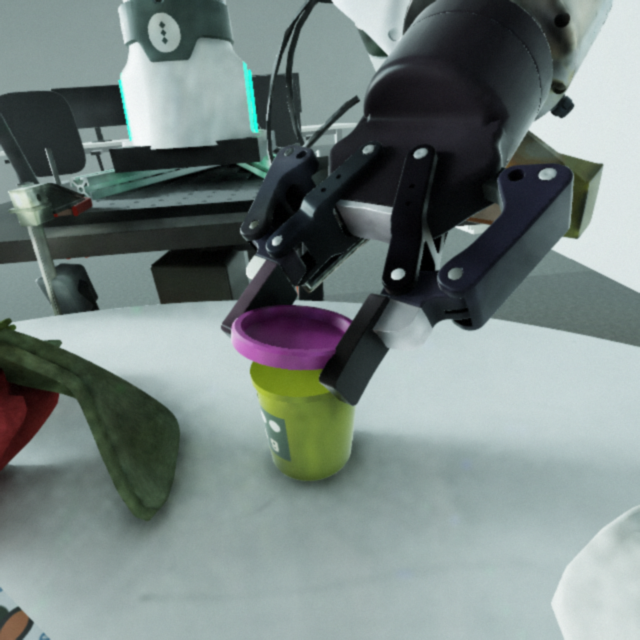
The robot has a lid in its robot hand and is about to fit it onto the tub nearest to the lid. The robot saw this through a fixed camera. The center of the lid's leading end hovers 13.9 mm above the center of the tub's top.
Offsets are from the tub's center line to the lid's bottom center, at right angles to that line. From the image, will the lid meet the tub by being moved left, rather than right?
No
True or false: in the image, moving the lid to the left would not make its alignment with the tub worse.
False
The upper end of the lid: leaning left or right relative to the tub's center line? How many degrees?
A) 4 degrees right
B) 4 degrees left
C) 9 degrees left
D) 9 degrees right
D
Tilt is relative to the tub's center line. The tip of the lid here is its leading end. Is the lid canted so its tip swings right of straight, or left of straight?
Left
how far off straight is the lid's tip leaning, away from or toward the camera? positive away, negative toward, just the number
-4°
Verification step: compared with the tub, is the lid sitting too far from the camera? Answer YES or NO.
NO
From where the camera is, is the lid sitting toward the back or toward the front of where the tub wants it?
front
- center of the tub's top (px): (305, 363)
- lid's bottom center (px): (296, 340)
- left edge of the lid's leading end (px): (231, 338)
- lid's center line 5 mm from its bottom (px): (297, 328)
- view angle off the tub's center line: 59 degrees
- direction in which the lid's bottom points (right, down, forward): [-0.08, 0.93, 0.35]
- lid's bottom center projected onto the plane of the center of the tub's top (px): (299, 370)
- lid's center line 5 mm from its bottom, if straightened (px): (295, 329)
